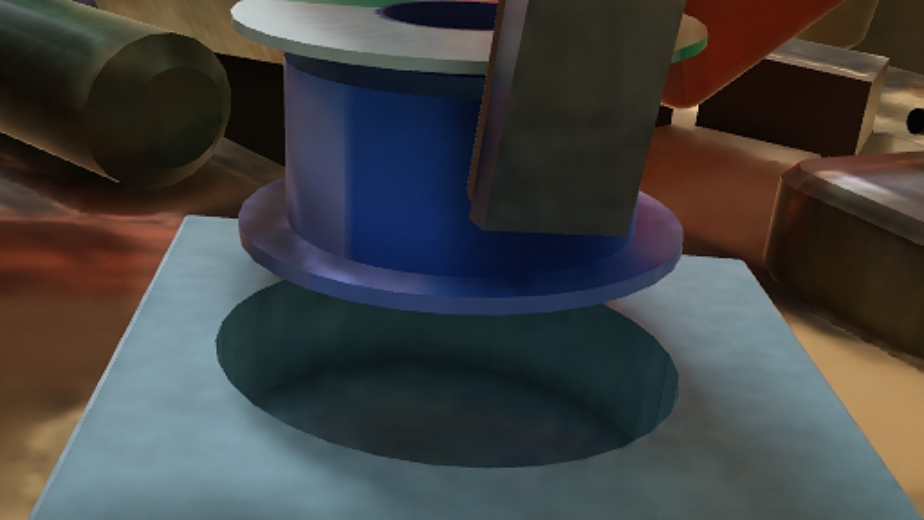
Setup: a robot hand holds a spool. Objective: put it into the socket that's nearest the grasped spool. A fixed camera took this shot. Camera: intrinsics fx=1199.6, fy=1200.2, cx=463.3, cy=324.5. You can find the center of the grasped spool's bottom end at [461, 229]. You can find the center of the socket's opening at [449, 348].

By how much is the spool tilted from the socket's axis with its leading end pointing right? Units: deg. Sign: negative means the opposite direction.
3
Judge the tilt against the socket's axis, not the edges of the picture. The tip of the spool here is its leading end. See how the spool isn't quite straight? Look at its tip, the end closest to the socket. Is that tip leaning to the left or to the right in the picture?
Right
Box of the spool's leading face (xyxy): [240, 168, 681, 314]
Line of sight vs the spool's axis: 71°
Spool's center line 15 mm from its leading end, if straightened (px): [473, 115]
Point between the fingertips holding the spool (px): [438, 135]
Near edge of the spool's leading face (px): [451, 314]
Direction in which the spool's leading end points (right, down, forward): [-0.04, 0.92, 0.40]
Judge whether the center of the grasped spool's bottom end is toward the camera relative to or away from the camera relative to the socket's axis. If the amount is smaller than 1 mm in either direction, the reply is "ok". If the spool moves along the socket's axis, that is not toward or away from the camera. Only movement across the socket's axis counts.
Away
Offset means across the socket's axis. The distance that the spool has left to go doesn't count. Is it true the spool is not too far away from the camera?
No
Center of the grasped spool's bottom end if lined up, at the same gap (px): [460, 249]
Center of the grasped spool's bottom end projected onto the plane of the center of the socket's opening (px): [451, 324]
